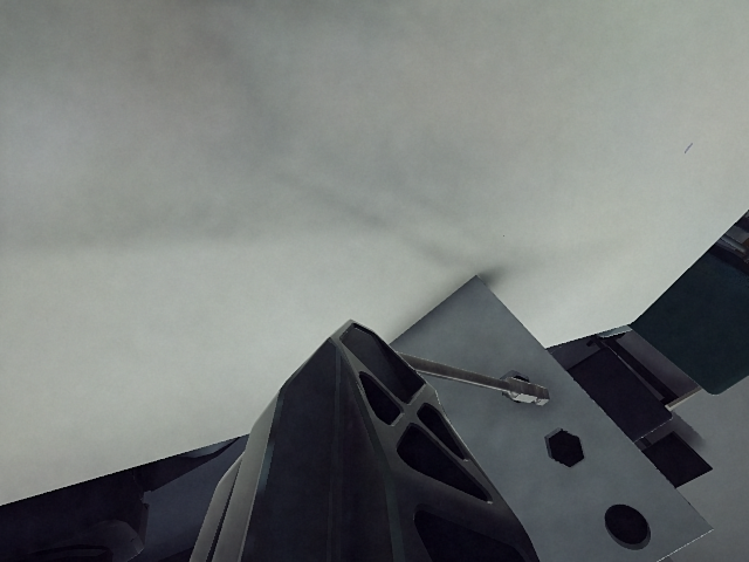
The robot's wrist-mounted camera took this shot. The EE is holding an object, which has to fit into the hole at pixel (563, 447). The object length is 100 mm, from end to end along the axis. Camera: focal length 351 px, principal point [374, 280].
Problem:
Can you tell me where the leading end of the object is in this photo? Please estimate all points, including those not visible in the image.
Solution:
[541, 395]

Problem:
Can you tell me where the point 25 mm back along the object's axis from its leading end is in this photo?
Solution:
[511, 388]

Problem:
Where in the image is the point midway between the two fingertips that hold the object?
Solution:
[349, 342]

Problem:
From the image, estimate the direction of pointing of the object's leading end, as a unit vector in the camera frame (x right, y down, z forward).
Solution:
[0.69, 0.31, 0.65]

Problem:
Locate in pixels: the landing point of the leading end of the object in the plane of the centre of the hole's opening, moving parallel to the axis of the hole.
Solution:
[545, 400]

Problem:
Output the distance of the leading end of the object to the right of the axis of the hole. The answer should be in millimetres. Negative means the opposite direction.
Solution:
-2.6

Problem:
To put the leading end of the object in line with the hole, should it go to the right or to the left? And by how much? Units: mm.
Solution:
2.6 mm right

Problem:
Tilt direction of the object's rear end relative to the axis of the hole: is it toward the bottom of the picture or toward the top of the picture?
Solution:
down

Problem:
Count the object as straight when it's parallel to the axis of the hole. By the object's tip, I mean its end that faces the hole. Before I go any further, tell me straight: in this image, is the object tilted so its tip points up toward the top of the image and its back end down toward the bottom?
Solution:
Yes

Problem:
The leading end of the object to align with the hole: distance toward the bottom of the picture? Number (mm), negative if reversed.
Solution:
16.7

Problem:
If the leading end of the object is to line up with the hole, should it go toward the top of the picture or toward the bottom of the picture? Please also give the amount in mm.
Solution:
16.7 mm down
